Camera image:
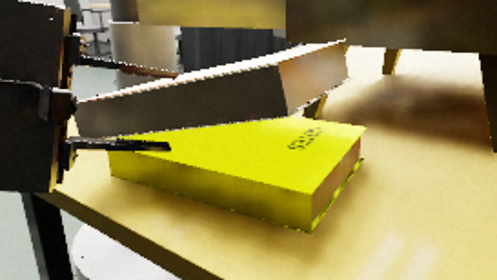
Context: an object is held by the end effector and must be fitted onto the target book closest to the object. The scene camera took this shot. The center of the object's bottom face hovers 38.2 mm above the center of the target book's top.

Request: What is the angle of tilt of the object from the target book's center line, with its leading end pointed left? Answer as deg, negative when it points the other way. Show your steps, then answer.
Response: Leading end at (218, 109)
30 mm back along its center line: (211, 81)
If it were straight, that would be at (217, 81)
The difference has a component of 5.4 px left
At about 0.98 px/mm, that's 5.4 / 0.98 = 5.5 mm
Its back end leans asin(5.5 / 30) = 11° that way, so its leading end points right
=> -11
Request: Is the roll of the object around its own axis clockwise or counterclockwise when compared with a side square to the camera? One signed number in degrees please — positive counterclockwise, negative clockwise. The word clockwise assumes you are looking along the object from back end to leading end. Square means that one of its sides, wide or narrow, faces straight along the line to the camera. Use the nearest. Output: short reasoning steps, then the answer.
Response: Across its leading end, its midline runs from (138, 120) to (328, 93)
Square to the camera, that would run from (106, 135) to (329, 83)
So it's rolled about 36° clockwise
=> -36
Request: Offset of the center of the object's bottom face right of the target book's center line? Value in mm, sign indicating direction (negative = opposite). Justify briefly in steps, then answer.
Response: Leading end at (218, 109), target book at (238, 135)
Gap along the axis ≈ 38.2 mm
Pushed straight on, it lands at (220, 143)
Its miss has a component of 18.5 px left
Scale that way ≈ 0.91 px/mm
Offset = 18.5 / 0.91 = 20.3 mm
=> -20.3
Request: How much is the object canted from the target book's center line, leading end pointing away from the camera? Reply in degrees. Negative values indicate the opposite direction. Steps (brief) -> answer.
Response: If it were straight, the object would be seen about 73° from end-on
It's seen about 83° from end-on
Its back end leans 83 - 73 = 10° away from the camera, so its leading end points toward the camera
=> -10
